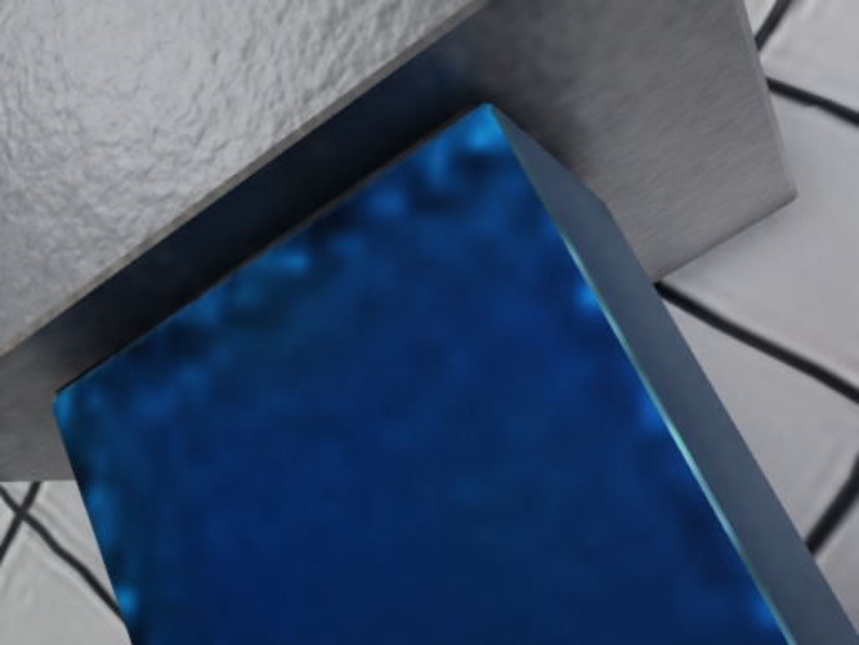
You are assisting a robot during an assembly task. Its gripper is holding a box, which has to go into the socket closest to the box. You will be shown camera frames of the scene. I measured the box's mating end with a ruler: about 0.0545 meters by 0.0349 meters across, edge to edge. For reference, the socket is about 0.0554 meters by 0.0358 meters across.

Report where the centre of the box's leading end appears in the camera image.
(341, 284)
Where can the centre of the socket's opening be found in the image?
(342, 288)
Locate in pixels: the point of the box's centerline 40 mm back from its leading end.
(503, 635)
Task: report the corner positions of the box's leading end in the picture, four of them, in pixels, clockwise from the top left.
(44, 394), (492, 83), (594, 190), (245, 410)
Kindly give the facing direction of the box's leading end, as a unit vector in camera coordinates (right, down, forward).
[-0.42, -0.85, 0.31]
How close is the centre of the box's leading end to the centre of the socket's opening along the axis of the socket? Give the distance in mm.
1.3 mm
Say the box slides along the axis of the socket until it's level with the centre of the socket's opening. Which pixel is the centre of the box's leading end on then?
(336, 274)
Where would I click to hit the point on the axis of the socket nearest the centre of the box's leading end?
(346, 298)
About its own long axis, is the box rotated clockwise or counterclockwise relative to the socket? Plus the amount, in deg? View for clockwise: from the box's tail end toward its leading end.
clockwise, 1°
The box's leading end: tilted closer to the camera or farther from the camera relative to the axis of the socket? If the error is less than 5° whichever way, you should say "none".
none
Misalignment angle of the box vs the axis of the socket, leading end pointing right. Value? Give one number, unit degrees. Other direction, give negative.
-1
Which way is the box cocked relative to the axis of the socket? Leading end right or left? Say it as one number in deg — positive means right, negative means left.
-1
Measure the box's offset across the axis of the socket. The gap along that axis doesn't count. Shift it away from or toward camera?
Away
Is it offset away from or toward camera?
Toward
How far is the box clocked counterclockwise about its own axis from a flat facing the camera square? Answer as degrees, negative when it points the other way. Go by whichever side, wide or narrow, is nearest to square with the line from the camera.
+22
